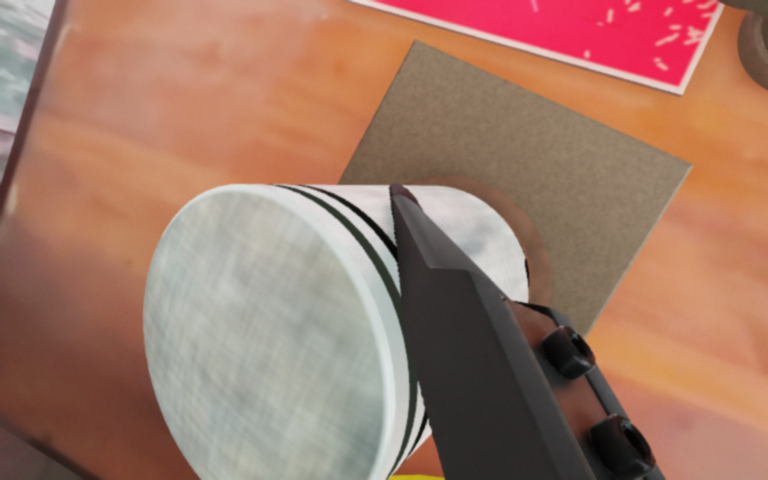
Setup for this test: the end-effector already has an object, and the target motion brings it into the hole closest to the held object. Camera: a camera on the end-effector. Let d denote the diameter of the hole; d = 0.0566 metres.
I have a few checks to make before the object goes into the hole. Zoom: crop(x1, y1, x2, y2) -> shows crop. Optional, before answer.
crop(160, 30, 610, 480)
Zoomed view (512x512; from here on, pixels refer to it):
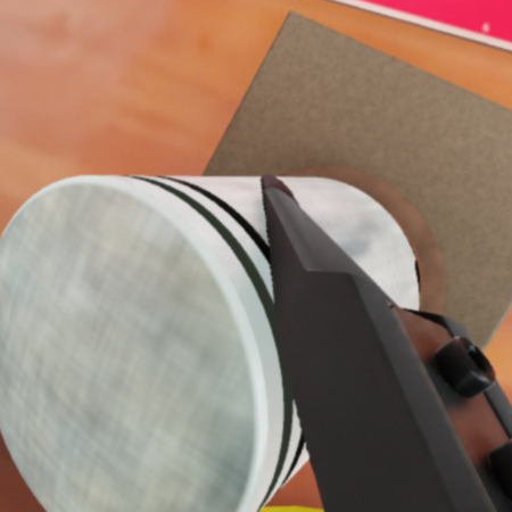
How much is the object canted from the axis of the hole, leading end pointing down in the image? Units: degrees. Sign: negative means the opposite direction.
-7
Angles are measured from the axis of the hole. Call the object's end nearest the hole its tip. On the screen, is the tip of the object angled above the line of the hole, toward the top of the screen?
Yes
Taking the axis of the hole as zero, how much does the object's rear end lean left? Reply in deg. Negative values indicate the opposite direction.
17
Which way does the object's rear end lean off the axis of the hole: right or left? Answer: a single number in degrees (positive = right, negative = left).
-17
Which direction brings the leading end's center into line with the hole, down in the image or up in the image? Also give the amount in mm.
0.0 mm
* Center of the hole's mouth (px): [318, 285]
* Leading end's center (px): [309, 288]
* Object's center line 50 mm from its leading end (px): [181, 340]
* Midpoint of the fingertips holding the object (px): [180, 287]
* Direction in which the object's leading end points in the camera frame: [0.53, -0.10, 0.84]
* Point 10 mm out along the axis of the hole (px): [313, 287]
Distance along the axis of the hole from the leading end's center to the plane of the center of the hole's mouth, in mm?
Hard to tell when looking along the axis: about 5 to 21 mm. A side view would settle it.
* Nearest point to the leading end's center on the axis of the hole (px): [309, 288]
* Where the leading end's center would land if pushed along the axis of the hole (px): [318, 285]
